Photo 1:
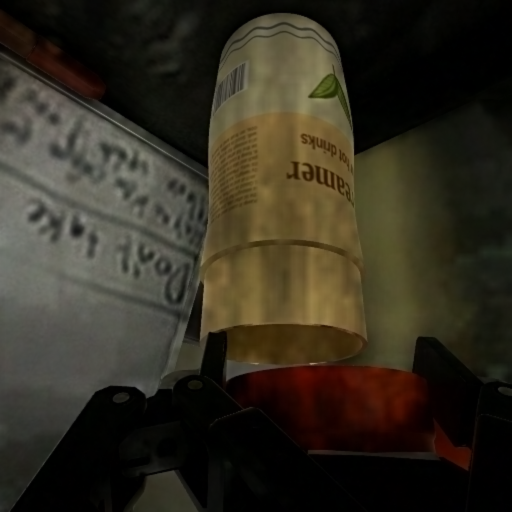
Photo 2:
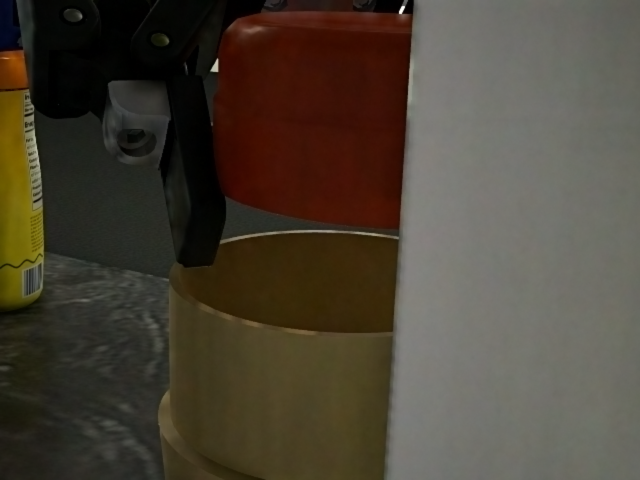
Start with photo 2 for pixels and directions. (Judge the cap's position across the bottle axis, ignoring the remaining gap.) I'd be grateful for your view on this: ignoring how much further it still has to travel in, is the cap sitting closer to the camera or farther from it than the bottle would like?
farther
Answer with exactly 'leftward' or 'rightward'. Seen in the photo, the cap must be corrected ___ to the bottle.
leftward
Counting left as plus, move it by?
10.0 mm
